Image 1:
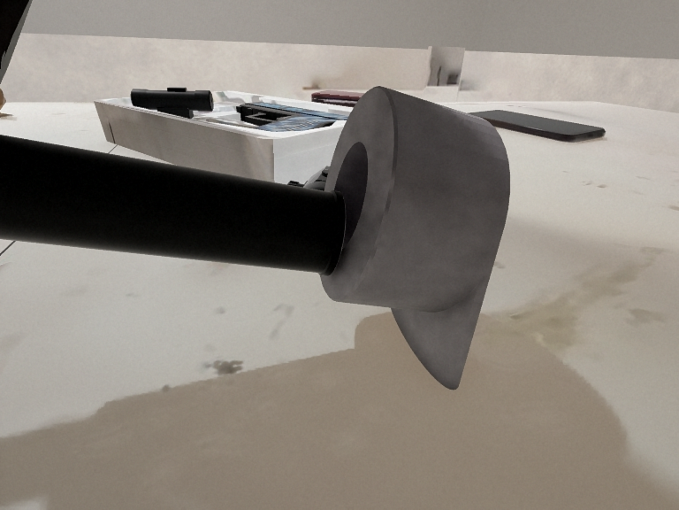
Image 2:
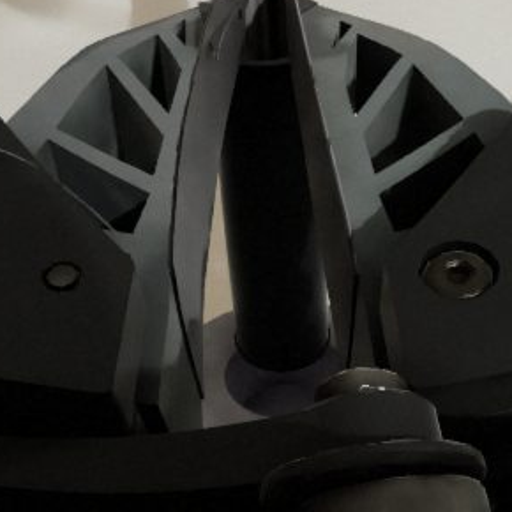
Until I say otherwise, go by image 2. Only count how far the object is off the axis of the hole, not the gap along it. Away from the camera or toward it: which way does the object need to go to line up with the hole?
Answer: toward
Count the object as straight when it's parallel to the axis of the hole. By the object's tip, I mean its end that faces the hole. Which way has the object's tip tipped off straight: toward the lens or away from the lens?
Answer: Toward the lens, by 2°.
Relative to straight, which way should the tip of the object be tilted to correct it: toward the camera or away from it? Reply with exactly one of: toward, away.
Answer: away
